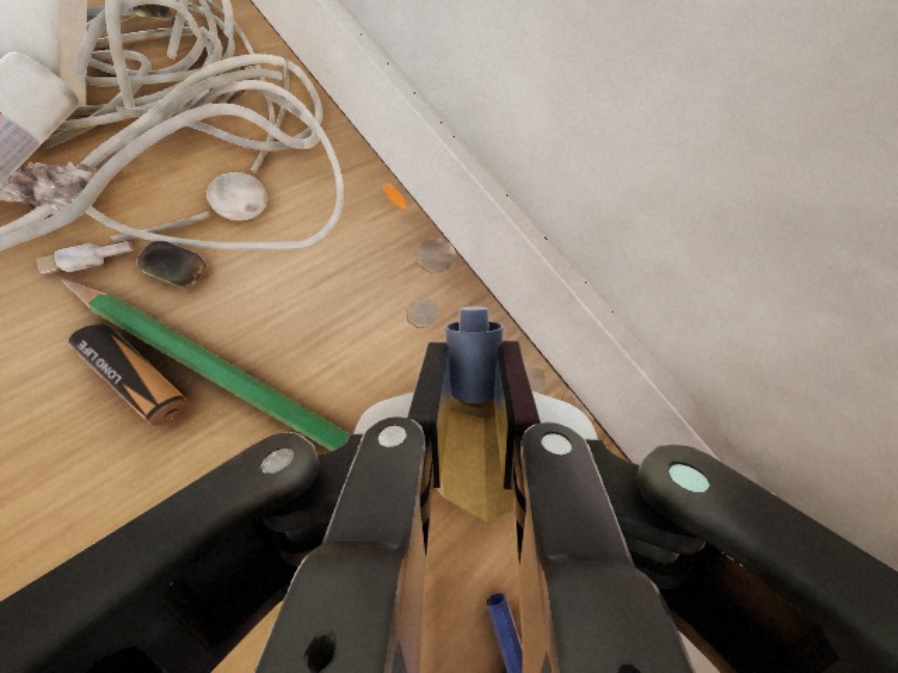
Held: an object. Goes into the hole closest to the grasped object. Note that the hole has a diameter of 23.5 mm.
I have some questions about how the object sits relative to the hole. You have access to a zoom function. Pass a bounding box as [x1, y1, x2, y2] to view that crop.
[380, 280, 640, 540]
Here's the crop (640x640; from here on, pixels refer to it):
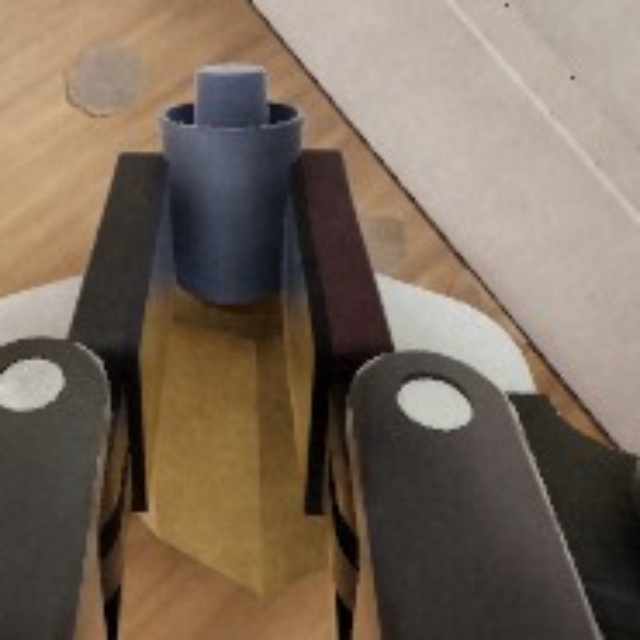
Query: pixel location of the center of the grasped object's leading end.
[231, 279]
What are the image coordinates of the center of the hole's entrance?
[258, 277]
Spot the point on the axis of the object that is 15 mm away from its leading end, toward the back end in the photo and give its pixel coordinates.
[231, 171]
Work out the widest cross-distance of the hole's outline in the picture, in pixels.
154
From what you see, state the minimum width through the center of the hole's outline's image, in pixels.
68
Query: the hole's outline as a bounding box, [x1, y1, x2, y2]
[183, 246, 336, 314]
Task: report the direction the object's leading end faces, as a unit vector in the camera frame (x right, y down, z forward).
[0.03, 0.97, 0.24]
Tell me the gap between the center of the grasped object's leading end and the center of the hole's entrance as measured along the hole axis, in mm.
7.2
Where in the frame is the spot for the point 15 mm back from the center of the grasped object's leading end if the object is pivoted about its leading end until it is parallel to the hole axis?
[227, 172]
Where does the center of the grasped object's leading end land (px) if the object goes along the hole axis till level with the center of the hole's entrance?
[233, 328]
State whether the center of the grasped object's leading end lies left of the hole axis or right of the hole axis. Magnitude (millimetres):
3.8 mm left
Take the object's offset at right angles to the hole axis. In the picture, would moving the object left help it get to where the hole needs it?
No
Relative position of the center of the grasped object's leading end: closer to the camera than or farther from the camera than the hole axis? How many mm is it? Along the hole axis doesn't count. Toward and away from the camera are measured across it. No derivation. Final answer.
15.3 mm closer
